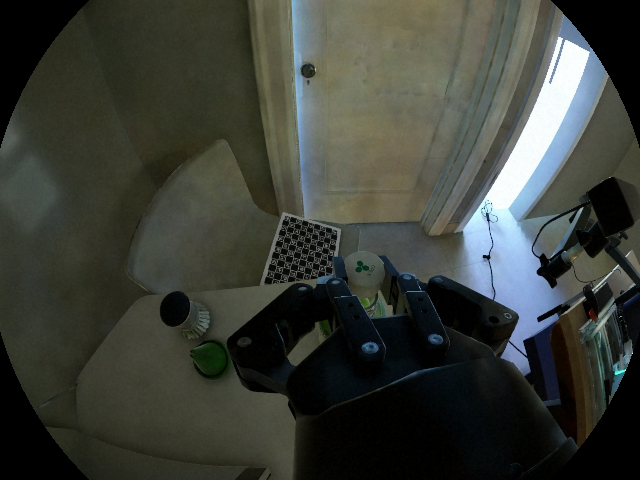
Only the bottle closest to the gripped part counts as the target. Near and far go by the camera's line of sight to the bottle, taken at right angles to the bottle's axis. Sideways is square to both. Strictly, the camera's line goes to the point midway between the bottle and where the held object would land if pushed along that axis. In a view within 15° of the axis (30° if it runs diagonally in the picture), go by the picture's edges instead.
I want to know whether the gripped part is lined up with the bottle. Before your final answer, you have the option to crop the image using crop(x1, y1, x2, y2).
crop(310, 220, 410, 320)
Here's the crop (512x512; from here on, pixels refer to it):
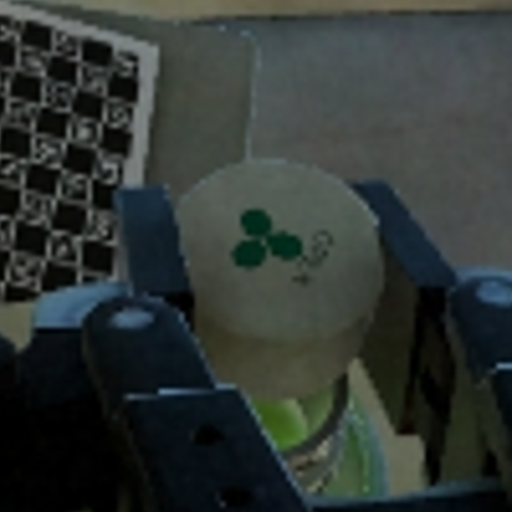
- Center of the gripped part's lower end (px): (262, 312)
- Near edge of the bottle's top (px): (235, 458)
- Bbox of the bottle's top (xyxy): [181, 306, 348, 463]
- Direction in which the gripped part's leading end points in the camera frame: [0.02, 0.66, 0.75]
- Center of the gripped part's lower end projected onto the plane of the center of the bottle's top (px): (256, 329)
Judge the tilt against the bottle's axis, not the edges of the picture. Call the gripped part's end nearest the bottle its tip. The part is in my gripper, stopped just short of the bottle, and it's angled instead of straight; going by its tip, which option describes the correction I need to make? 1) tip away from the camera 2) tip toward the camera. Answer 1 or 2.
1
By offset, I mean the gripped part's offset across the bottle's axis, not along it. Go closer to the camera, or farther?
Closer.
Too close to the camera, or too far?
Too far.
